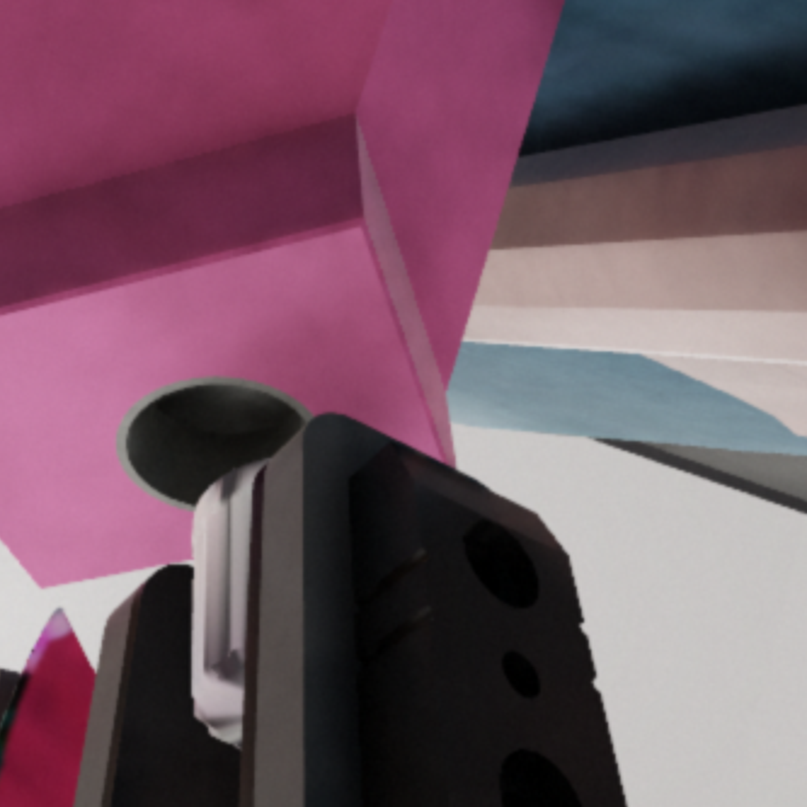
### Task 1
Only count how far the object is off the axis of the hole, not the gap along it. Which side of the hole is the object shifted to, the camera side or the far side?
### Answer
The camera side, 6.7 mm.
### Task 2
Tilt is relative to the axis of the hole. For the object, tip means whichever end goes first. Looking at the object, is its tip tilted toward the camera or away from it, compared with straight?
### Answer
away
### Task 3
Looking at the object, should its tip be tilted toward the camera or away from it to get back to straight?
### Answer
toward
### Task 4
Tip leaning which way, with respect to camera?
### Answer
Away from the camera.
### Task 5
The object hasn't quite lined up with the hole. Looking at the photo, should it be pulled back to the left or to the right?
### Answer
It should be pulled back to the left.
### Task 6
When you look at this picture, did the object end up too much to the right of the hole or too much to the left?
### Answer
right
